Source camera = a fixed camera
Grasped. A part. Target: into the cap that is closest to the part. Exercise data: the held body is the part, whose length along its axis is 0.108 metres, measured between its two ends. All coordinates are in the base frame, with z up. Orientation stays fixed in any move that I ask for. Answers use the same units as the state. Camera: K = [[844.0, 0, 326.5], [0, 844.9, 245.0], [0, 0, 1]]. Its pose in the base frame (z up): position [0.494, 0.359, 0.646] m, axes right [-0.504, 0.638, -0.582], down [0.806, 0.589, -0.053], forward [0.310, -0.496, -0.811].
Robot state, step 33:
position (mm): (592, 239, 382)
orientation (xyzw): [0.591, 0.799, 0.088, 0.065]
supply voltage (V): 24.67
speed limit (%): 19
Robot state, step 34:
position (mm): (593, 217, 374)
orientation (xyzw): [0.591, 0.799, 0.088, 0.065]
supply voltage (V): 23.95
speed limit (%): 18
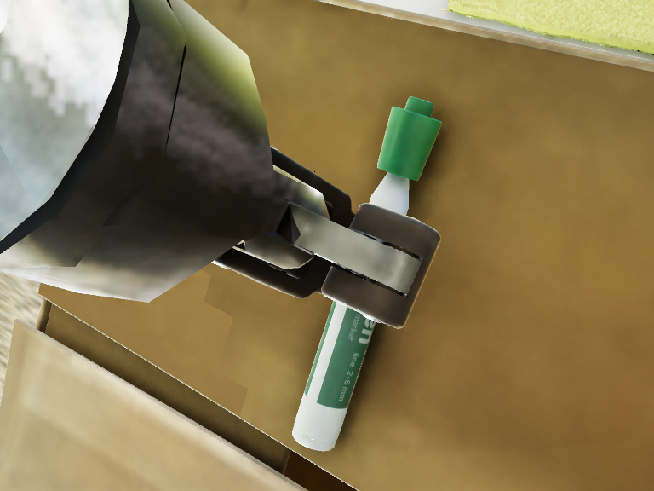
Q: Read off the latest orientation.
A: [0.591, 0.799, 0.088, 0.065]
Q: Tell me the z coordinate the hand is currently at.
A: 374
